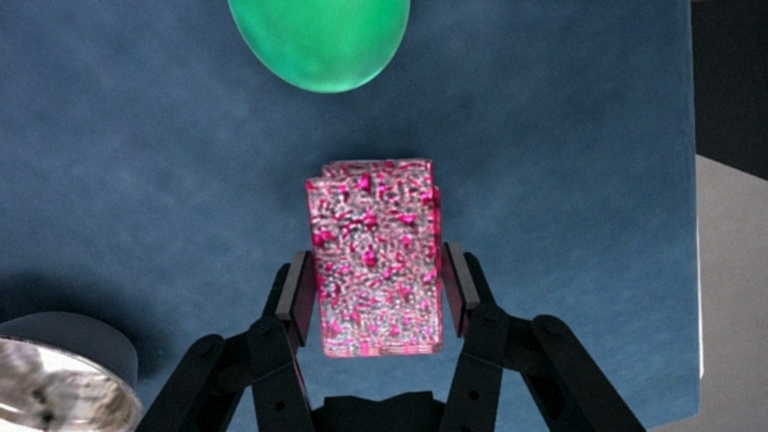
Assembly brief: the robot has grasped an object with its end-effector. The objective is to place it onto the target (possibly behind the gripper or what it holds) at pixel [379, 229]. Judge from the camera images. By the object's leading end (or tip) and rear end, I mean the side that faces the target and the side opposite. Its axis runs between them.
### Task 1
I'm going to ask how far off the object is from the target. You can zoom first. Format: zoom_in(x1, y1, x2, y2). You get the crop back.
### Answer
zoom_in(220, 40, 580, 400)
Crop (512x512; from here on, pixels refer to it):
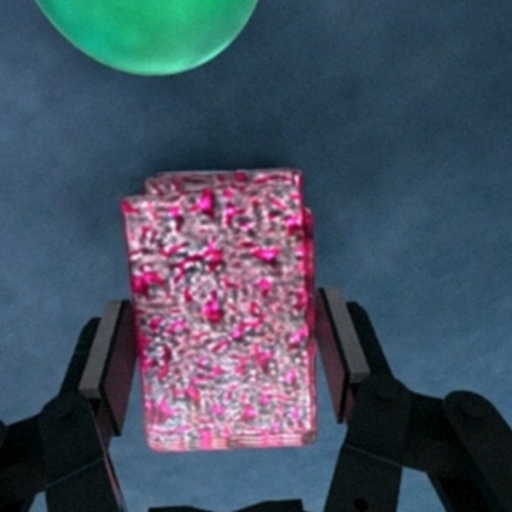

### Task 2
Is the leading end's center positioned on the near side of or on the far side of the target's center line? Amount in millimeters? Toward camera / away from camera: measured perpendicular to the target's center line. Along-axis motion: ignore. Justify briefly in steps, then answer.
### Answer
Leading end at (230, 334), target at (226, 269)
Gap along the axis ≈ 42.6 mm
Pushed straight on, it lands at (226, 267)
Its miss has a component of 1.7 px to the near side
Scale that way ≈ 1.89 px/mm
Offset = 1.7 / 1.89 = 0.9 mm
Answer: 0.9 mm to the near side

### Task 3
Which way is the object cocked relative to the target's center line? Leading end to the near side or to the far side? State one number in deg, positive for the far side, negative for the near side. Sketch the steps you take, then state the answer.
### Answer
If it were straight, the object would be seen about 43° from end-on
It's seen about 20° from end-on
Its rear end leans 43 - 20 = 23° to the near side, so its leading end points to the far side
Answer: 23

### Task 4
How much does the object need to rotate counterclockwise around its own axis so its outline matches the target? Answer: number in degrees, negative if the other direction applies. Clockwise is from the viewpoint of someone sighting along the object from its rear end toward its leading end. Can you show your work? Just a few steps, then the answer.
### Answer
Across its leading end, its midline runs from (145, 338) to (315, 330)
Matched to the target, that would run from (145, 339) to (315, 328)
So it's rolled about 1° clockwise
Answer: 1

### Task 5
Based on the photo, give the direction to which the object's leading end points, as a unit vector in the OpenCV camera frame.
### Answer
[0.00, -0.16, 0.99]

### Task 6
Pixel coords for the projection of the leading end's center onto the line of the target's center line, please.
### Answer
(230, 336)

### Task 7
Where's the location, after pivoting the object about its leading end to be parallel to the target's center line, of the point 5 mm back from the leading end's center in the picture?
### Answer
(230, 344)
